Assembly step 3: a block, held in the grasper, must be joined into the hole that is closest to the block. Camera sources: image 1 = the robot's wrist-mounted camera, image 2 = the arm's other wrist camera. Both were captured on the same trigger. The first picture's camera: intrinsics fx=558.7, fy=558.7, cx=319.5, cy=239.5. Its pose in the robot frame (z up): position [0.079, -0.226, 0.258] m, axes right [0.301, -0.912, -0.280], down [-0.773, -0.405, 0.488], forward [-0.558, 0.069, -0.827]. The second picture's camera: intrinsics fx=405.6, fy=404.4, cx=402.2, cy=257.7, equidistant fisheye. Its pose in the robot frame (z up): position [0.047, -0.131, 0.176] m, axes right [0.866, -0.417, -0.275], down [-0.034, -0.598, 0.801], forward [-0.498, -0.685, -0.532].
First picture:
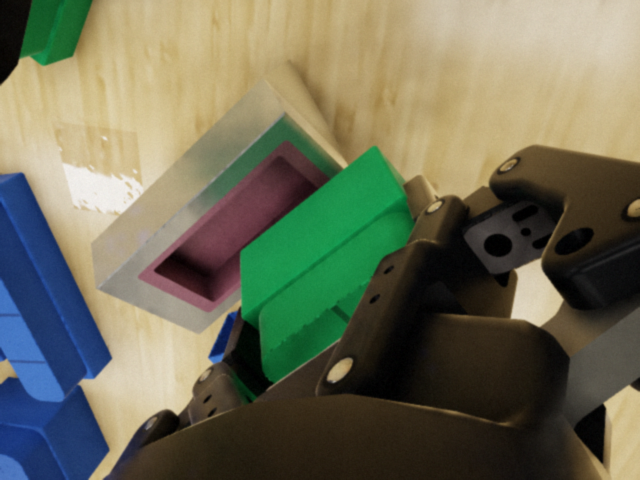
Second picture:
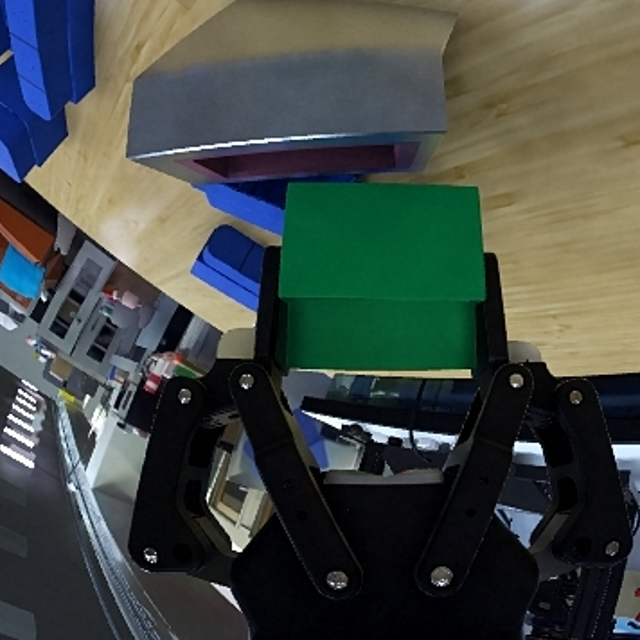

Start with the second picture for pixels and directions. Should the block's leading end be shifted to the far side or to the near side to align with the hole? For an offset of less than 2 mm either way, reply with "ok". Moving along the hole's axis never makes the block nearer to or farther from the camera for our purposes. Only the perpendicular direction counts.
Near side

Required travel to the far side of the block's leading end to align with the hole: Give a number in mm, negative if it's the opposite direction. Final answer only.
-12.6

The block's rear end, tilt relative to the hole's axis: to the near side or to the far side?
Near side

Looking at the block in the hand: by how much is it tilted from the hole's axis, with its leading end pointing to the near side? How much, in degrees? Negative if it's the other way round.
-16

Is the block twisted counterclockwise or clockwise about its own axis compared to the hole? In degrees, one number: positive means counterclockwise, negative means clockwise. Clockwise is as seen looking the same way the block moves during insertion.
-1

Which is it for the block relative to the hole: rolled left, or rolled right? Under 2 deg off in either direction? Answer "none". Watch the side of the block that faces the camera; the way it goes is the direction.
none

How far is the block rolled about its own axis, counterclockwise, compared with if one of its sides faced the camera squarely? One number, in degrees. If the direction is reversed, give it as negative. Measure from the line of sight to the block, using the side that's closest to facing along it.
-2
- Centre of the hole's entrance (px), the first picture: (243, 234)
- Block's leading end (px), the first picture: (331, 228)
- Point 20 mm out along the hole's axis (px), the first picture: (258, 270)
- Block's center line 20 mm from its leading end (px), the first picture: (340, 258)
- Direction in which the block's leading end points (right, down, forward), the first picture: [-0.13, -0.52, 0.84]
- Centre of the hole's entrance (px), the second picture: (300, 162)
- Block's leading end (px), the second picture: (382, 202)
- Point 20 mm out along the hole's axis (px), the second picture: (301, 223)
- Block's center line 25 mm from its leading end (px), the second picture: (381, 270)
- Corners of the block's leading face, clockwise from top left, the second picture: (287, 181), (479, 186), (459, 220), (301, 217)
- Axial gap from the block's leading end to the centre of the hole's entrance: 12.7 mm
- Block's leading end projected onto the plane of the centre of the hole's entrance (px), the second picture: (380, 167)
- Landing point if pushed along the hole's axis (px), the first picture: (319, 207)

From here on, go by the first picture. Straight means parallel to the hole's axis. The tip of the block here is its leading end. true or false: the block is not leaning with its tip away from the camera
false
